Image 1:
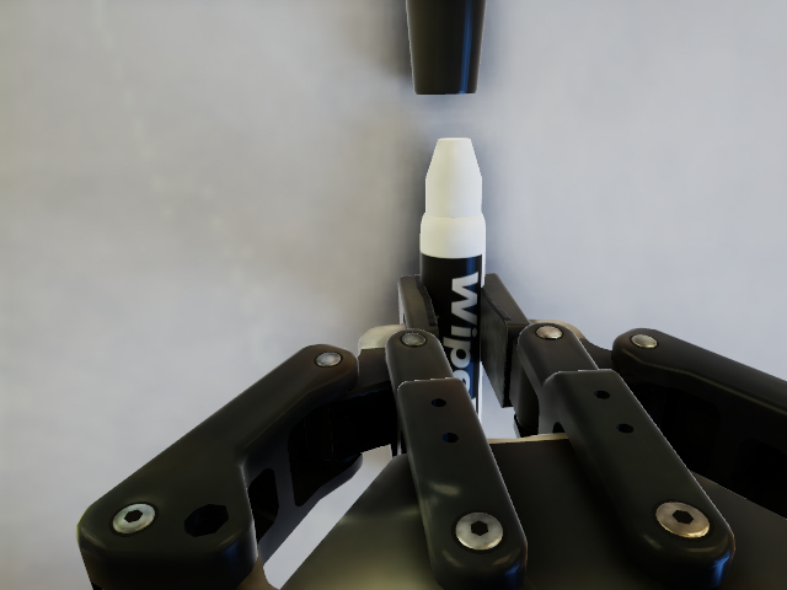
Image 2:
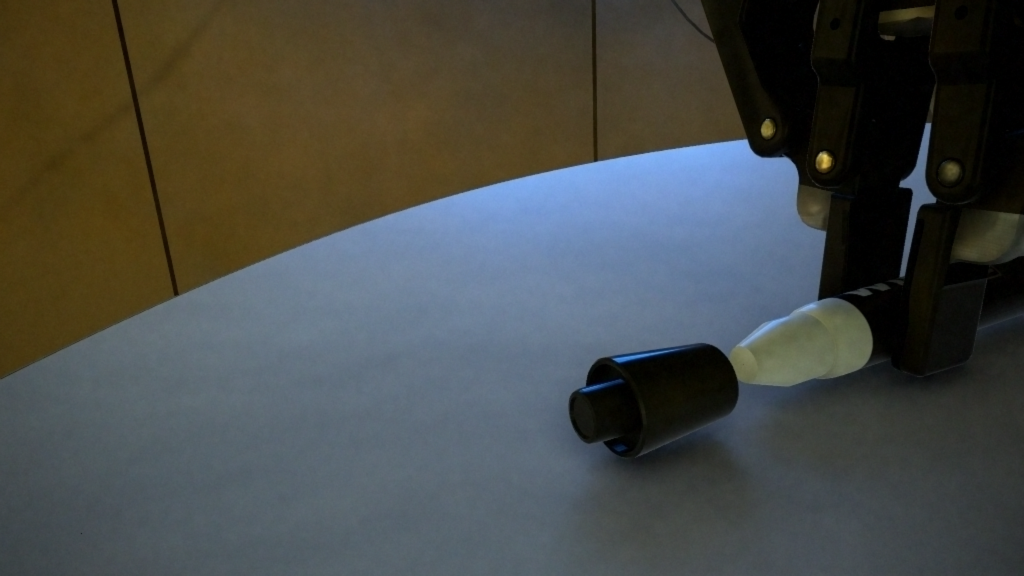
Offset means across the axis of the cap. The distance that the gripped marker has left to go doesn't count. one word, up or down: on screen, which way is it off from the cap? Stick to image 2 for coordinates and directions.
up
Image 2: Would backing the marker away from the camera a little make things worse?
Yes
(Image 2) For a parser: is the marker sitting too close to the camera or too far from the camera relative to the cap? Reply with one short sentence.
It is too far from the camera.
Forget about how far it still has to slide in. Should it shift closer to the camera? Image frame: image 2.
Yes
